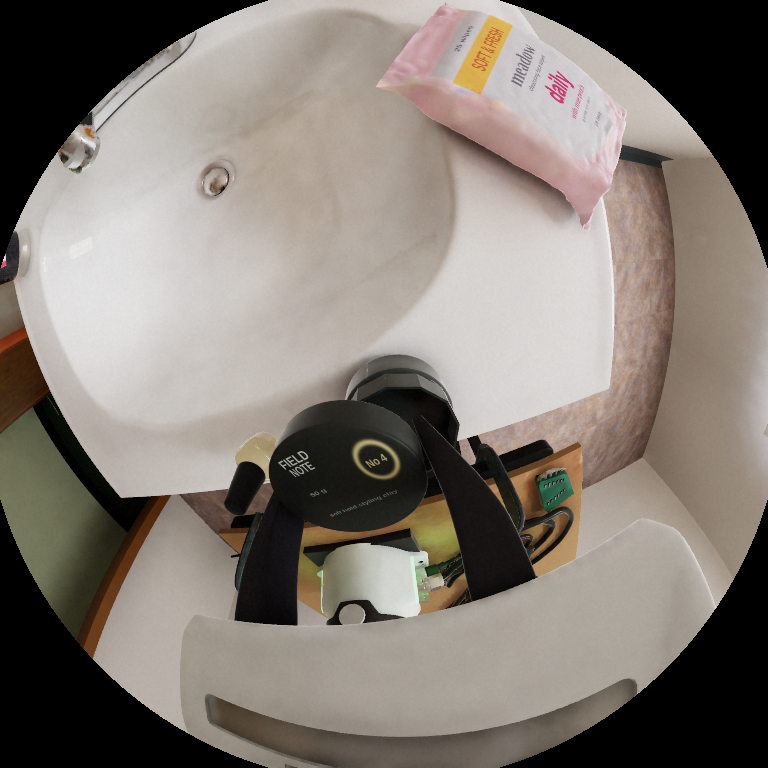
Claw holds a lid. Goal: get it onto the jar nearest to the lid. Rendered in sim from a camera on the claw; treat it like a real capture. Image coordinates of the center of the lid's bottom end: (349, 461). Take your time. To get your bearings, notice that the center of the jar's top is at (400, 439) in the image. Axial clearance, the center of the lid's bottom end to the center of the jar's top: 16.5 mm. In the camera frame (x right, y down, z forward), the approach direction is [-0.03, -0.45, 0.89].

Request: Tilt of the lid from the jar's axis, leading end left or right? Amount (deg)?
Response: 0°

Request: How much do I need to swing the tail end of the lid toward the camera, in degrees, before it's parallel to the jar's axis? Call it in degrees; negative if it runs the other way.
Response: 0

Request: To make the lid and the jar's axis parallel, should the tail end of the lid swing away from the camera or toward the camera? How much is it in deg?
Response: 0°

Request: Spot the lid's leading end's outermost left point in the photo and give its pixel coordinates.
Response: (280, 459)

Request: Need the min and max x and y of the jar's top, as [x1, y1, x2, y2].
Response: [341, 386, 458, 479]

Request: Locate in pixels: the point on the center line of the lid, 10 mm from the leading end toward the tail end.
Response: (348, 475)

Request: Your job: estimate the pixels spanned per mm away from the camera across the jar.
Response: 1.4

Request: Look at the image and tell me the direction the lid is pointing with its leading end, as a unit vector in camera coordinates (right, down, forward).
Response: [-0.03, -0.45, 0.89]

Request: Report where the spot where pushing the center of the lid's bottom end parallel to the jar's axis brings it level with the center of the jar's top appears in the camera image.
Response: (351, 441)

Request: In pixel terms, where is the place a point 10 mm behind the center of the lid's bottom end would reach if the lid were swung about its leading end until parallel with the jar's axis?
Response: (348, 475)

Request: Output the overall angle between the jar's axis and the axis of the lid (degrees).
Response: 0
